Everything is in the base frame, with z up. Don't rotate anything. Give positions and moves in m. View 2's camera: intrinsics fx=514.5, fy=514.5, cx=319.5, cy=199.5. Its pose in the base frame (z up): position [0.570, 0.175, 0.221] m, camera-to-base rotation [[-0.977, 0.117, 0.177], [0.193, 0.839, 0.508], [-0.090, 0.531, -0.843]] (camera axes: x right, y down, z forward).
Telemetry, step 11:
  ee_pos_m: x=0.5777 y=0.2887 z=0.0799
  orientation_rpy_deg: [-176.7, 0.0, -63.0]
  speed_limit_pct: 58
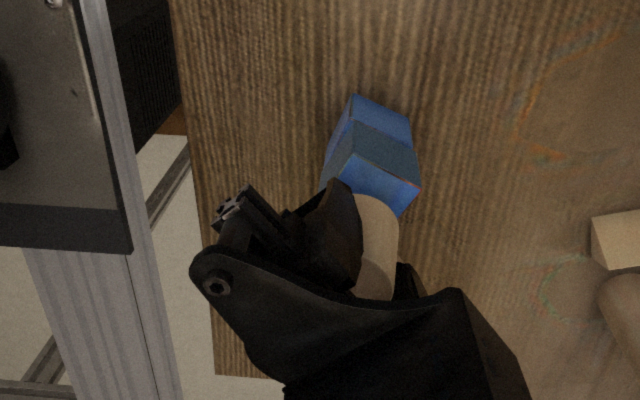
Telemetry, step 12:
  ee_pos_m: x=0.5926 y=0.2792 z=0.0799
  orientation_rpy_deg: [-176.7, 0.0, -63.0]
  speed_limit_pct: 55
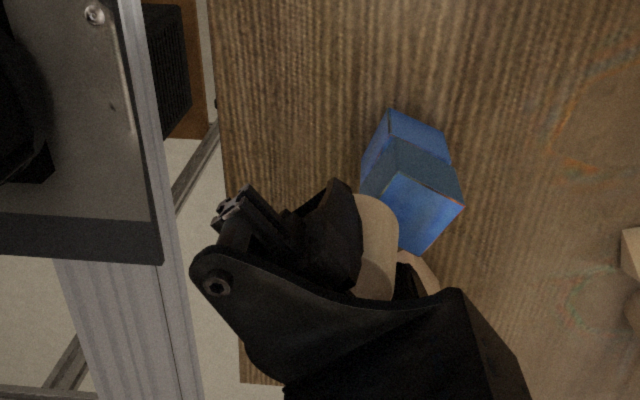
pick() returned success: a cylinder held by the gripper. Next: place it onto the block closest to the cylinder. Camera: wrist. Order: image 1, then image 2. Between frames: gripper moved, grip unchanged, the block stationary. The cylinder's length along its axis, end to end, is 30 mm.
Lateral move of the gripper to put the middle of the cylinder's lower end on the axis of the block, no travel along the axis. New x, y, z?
x=0.5740 y=0.2861 z=0.0799
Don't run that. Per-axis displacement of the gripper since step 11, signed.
x=0.0149 y=-0.0095 z=0.0000
